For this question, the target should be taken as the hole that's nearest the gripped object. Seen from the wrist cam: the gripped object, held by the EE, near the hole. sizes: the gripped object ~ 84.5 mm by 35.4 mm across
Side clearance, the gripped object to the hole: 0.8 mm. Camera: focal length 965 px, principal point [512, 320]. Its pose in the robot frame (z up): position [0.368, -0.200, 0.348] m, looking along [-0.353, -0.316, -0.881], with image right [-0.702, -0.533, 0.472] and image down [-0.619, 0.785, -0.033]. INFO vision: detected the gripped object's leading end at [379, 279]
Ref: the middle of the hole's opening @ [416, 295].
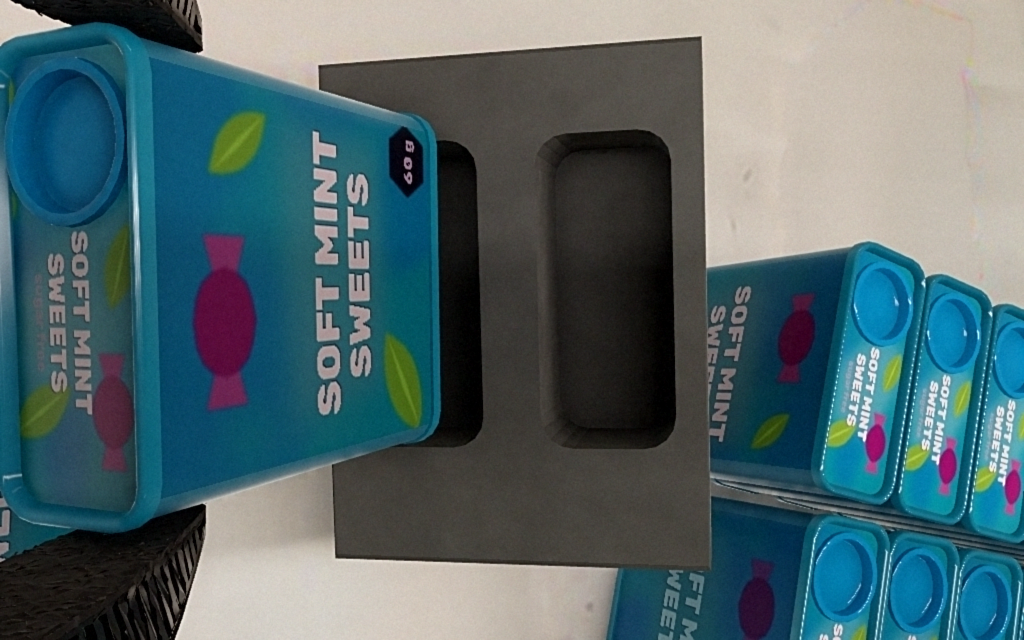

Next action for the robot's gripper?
Swing the gripped object's rear end 13° nearer to the camera, pivoting on its leading end. Shift the gripped object 5 mm toward the bottom of the picture and 4 mm nearer to the camera. Then push it straight in.

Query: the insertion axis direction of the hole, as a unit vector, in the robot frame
[-0.46, -0.45, -0.77]

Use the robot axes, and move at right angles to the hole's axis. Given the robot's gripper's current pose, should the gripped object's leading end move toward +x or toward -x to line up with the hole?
-x

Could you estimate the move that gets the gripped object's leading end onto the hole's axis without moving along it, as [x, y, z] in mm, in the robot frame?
[-5.3, 1.9, 2.1]

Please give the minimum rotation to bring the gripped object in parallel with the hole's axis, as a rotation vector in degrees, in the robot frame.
[8, -10, 1]

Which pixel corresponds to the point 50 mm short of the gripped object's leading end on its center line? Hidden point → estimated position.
[253, 280]

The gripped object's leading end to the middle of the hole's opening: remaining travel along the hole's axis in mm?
20 mm

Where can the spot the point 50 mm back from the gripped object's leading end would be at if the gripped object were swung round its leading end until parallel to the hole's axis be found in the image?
[300, 280]

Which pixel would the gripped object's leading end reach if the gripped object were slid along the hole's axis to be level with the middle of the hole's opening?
[403, 279]
